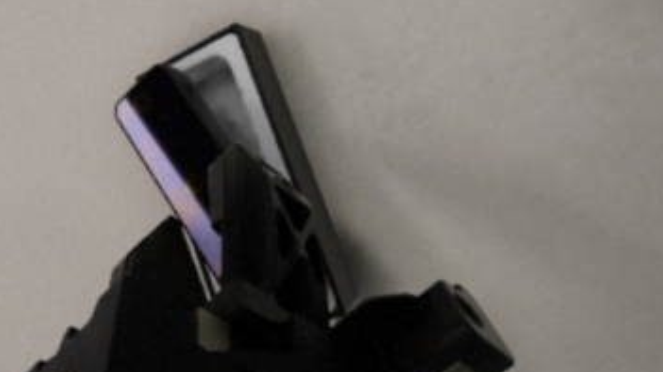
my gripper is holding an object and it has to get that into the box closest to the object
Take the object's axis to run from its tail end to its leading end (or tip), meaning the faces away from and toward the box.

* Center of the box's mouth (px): (231, 185)
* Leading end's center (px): (225, 186)
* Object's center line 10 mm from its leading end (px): (211, 187)
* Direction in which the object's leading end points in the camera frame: [0.45, 0.03, 0.89]
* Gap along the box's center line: 5.2 mm
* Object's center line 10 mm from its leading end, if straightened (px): (211, 189)
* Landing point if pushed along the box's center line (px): (232, 184)

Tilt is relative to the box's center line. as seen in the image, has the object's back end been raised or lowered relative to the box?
it's been raised.

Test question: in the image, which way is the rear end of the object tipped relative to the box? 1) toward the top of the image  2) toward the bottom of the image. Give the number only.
1

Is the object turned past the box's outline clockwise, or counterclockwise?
counterclockwise
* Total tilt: 4°
